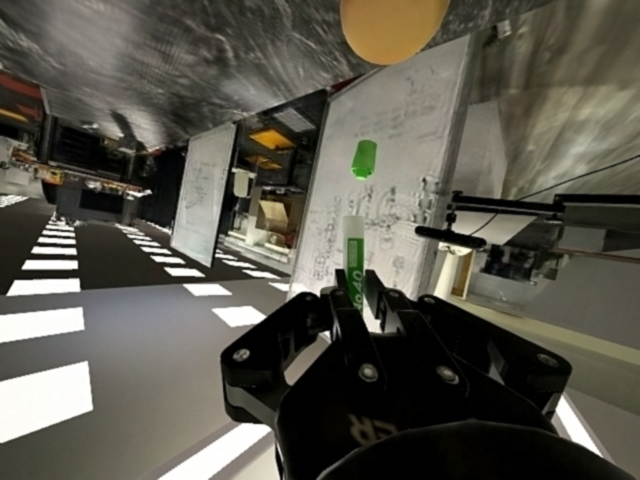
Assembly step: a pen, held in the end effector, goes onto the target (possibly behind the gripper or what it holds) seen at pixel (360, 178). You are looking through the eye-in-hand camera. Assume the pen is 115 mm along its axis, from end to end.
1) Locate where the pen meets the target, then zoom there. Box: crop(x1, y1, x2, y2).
crop(300, 170, 420, 290)
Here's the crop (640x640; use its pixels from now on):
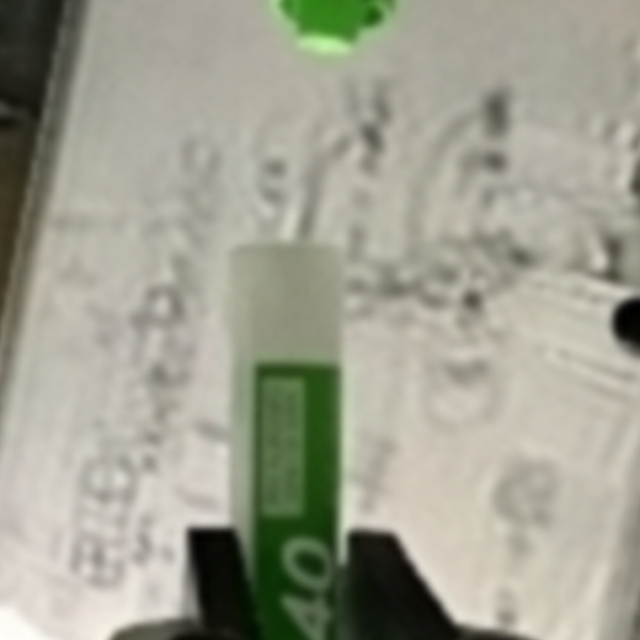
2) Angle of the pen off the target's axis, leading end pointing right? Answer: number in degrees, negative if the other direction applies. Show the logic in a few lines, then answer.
Leading end at [287, 251]
50 mm back along its center line: [283, 571]
If it were straight, that would be at [224, 560]
The difference has a component of 58.9 px right
At about 6.47 px/mm, that's 58.9 / 6.47 = 9.1 mm
Its back end leans asin(9.1 / 50) = 10° that way, so its leading end points left
=> -10
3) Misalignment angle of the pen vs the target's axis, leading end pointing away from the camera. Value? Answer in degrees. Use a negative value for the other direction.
4
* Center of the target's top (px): [324, 45]
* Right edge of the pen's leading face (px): [347, 251]
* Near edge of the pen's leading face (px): [289, 240]
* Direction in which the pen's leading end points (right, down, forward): [0.02, -1.00, 0.06]
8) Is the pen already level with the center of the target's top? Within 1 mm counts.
No
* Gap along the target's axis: 31.9 mm
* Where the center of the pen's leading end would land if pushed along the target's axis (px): [328, 50]
